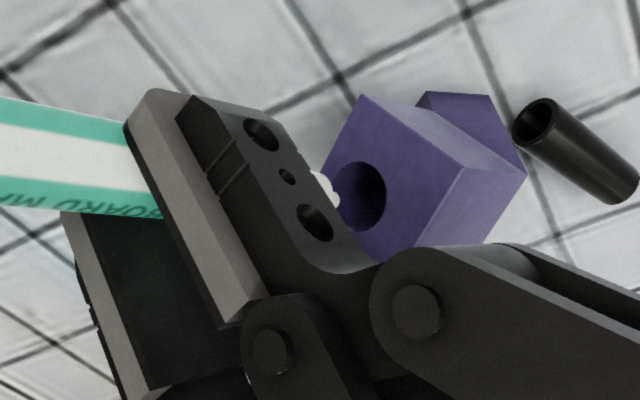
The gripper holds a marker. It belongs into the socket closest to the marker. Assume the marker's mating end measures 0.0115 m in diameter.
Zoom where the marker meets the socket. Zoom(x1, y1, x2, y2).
zoom(280, 130, 430, 280)
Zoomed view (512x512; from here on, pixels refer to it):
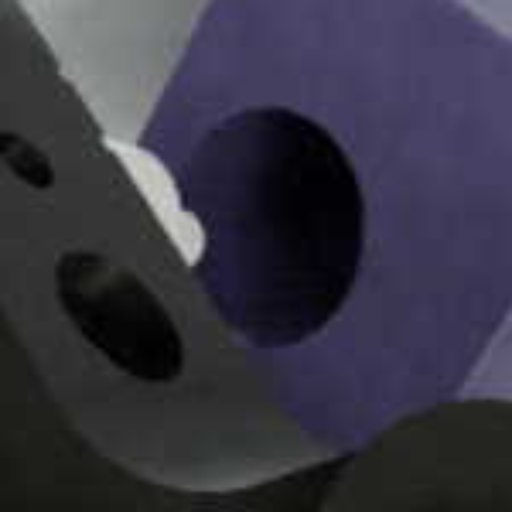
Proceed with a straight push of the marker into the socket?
Not yet. Swing the marker's rear end 4.4° down in the image, pivoting on its leading end. Shift the marker 4 mm towards the camera. Then slide it straight in.
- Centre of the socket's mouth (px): [263, 227]
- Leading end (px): [198, 243]
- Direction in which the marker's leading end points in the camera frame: [0.63, 0.09, 0.77]
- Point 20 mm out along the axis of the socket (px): [58, 221]
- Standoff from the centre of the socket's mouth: 2 mm
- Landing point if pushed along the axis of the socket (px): [217, 244]
